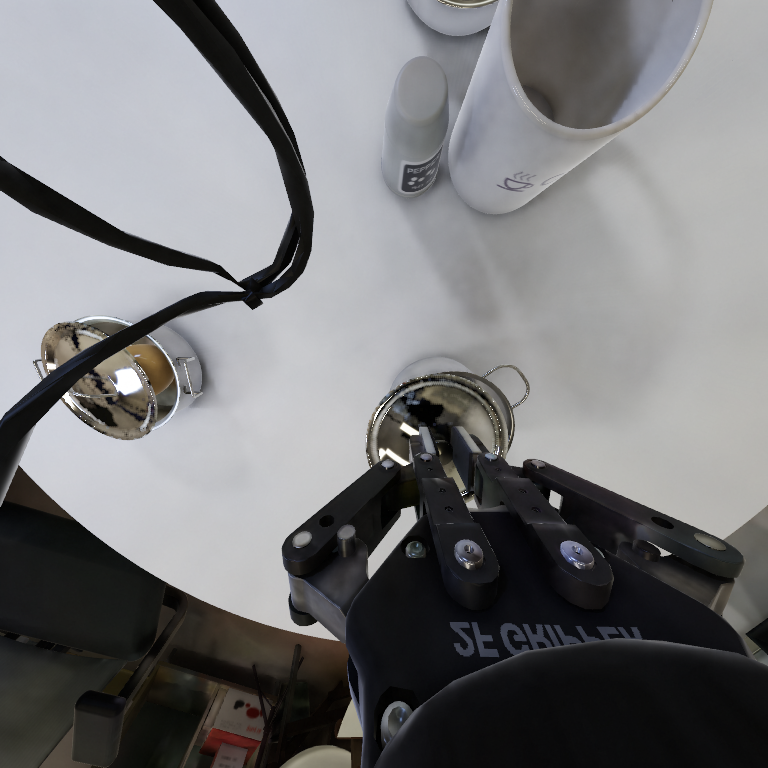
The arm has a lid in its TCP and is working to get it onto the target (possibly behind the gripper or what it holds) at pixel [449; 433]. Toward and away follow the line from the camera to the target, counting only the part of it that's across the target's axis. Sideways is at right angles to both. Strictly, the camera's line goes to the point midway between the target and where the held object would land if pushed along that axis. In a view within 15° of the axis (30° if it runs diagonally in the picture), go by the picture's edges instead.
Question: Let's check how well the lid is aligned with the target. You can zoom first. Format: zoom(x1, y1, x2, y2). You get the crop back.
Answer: zoom(350, 280, 620, 550)
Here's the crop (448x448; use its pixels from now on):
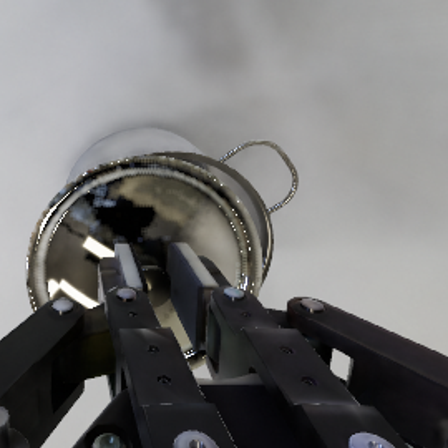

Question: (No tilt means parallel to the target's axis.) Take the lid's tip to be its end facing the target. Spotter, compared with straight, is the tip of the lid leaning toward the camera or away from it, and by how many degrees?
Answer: Away from the camera, 8°

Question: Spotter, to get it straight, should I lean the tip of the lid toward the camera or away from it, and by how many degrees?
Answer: Toward the camera, 8°

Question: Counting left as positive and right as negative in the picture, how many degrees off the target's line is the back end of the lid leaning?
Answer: -4°

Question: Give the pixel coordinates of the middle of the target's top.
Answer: (165, 255)

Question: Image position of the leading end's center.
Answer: (141, 270)

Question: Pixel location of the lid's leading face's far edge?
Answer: (179, 356)

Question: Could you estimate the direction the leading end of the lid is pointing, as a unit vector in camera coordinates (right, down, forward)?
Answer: [0.01, -0.14, 0.99]

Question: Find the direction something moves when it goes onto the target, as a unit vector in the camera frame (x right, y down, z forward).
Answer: [0.01, -0.29, 0.96]

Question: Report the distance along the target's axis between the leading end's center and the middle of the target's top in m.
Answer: 0.0097 m

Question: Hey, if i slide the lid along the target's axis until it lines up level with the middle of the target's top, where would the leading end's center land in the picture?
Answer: (137, 259)

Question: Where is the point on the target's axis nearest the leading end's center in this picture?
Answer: (170, 266)
